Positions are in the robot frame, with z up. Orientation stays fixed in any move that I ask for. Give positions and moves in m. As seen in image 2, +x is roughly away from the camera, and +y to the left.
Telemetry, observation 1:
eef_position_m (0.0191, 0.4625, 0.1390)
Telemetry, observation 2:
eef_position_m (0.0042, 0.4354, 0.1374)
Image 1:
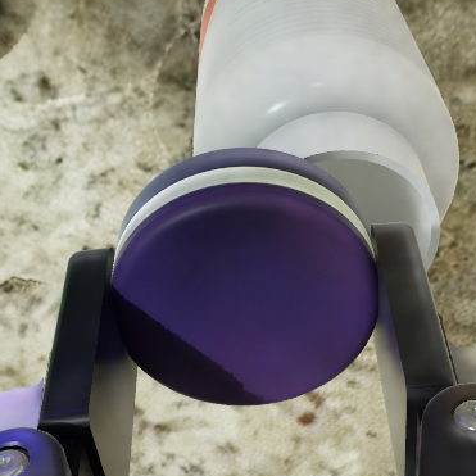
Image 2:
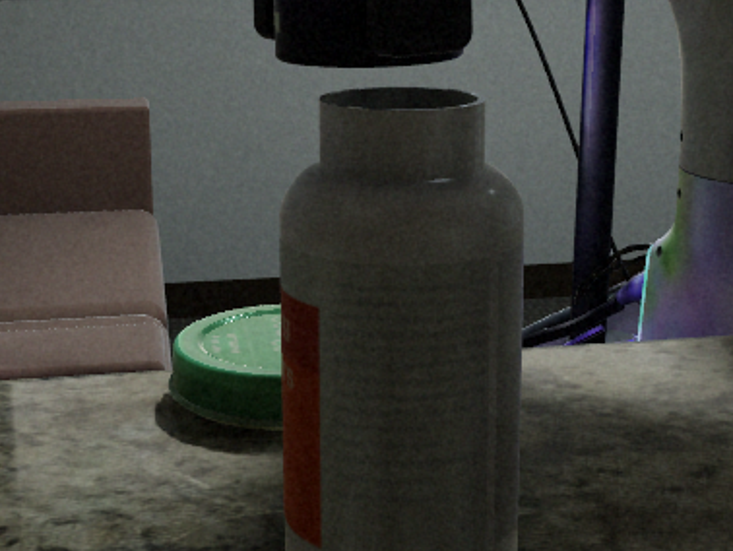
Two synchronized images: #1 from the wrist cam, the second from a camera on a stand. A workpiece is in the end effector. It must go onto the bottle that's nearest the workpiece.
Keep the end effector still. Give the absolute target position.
(0.0042, 0.4354, 0.1374)
